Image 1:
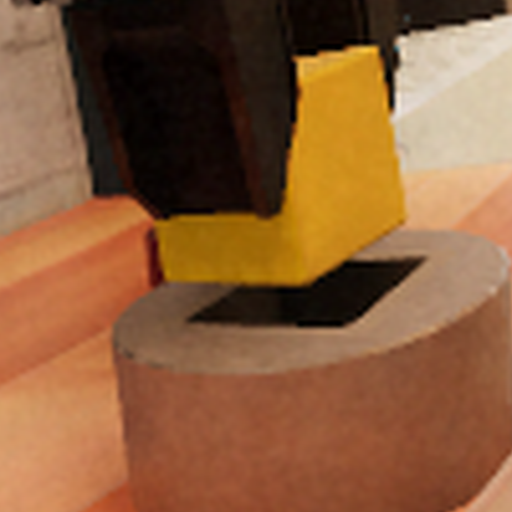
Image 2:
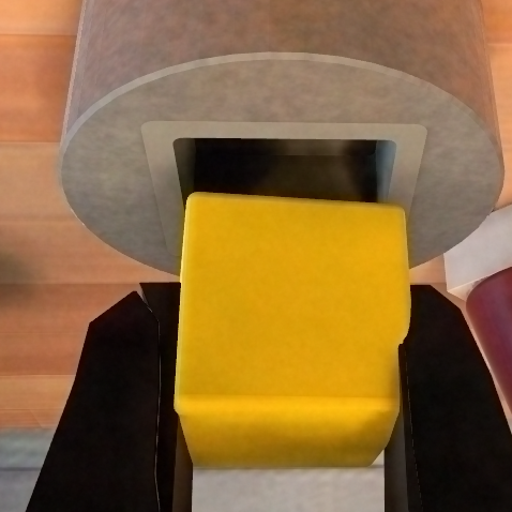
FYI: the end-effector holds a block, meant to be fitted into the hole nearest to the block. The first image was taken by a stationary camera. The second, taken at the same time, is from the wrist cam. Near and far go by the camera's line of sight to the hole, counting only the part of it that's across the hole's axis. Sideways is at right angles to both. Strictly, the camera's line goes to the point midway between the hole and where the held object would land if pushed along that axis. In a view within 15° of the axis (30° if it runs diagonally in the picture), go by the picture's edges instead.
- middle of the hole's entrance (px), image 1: [308, 291]
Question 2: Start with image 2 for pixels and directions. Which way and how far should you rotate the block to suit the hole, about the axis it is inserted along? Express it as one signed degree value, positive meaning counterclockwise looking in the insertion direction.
+7°
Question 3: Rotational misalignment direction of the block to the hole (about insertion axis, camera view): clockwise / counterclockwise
clockwise
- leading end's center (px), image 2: [285, 243]
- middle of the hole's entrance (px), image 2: [285, 196]
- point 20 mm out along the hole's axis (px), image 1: [292, 169]
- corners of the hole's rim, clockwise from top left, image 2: [171, 137], [398, 139], [379, 245], [190, 245]
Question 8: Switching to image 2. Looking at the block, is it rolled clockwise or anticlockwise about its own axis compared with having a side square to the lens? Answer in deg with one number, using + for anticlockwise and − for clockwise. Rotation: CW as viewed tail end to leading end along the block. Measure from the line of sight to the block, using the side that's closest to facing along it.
-7
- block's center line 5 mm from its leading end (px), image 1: [283, 224]
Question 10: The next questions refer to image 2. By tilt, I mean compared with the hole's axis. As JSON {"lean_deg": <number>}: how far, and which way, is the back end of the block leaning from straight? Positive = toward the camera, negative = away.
{"lean_deg": -2}
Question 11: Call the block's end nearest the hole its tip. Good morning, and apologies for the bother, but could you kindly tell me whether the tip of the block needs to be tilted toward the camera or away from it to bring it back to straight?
Away
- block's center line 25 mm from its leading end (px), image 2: [285, 410]
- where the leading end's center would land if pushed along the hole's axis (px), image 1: [293, 291]
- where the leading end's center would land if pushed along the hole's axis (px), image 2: [285, 207]
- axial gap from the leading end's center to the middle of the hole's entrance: 0.0063 m
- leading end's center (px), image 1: [288, 254]
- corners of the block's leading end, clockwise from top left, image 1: [161, 283], [272, 227], [412, 221], [307, 287]
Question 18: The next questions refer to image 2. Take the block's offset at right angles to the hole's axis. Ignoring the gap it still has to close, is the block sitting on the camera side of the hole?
No
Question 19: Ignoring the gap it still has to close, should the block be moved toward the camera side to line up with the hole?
Yes
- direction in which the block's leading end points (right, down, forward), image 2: [-0.05, -0.86, 0.50]
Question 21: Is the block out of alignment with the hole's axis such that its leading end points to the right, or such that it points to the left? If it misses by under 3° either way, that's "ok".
ok
